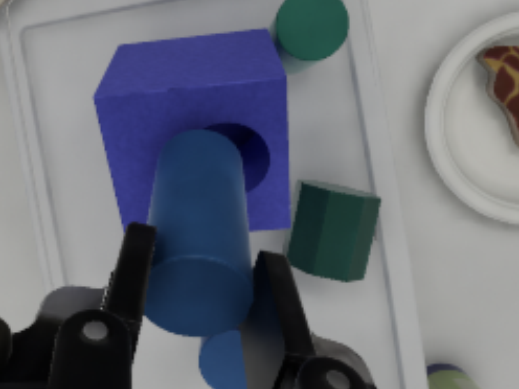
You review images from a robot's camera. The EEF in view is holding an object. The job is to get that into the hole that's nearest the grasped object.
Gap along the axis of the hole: 3.8 mm

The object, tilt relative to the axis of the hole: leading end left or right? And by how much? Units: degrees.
Right, 1°
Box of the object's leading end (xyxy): [157, 128, 242, 198]

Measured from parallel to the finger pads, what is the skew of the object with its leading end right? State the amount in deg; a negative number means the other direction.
-1
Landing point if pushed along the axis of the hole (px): (199, 159)
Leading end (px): (199, 165)
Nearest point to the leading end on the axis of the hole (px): (226, 167)

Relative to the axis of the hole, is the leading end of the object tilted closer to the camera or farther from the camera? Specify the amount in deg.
Closer, 3°
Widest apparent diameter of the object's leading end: 85 px
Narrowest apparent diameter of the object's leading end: 70 px
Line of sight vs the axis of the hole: 30°
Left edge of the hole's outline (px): (183, 162)
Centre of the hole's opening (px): (226, 161)
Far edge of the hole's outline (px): (227, 197)
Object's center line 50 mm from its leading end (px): (196, 271)
